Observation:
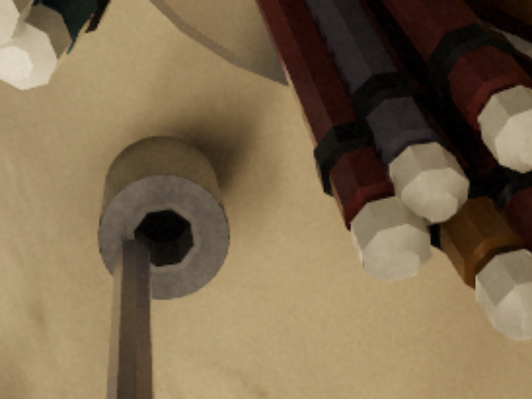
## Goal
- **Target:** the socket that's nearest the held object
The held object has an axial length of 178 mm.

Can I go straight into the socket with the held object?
Not yet. Shift the held object 6.4 mm to the right and 2.6 mm nearer to the camera. Then guide it straight in.

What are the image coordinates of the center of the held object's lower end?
(132, 254)

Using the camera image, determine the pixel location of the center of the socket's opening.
(163, 238)

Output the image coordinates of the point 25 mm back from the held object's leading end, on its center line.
(132, 292)

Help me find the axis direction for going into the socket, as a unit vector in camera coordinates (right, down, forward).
[0.00, -0.24, 0.97]

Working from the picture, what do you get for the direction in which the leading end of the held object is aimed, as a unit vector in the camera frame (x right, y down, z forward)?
[0.00, -0.23, 0.97]

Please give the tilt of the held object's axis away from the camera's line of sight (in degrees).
16°

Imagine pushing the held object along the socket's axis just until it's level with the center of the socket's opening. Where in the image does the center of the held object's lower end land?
(132, 251)

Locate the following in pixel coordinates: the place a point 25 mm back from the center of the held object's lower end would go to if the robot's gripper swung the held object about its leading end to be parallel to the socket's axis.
(131, 294)
